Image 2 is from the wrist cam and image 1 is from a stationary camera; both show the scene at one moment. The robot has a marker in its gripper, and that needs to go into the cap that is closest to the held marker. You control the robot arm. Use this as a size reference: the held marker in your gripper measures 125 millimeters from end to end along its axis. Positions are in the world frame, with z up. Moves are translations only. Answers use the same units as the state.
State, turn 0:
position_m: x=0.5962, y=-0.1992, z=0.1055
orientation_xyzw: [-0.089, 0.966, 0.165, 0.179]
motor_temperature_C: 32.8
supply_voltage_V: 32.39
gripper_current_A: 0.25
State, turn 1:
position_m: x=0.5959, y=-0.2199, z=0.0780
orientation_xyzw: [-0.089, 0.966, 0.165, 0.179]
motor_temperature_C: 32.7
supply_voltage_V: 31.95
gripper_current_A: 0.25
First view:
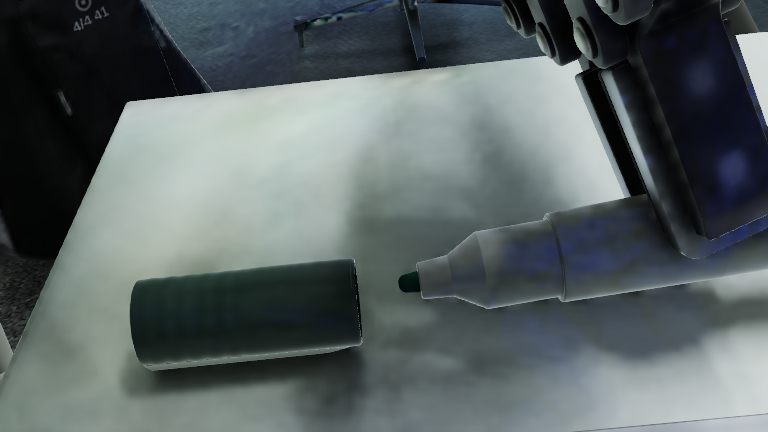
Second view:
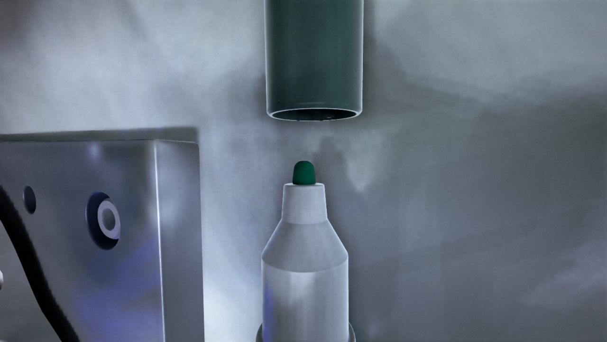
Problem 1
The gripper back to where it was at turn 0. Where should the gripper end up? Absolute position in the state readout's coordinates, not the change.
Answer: x=0.5962, y=-0.1992, z=0.1055

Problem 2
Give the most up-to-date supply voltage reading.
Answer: 31.95 V
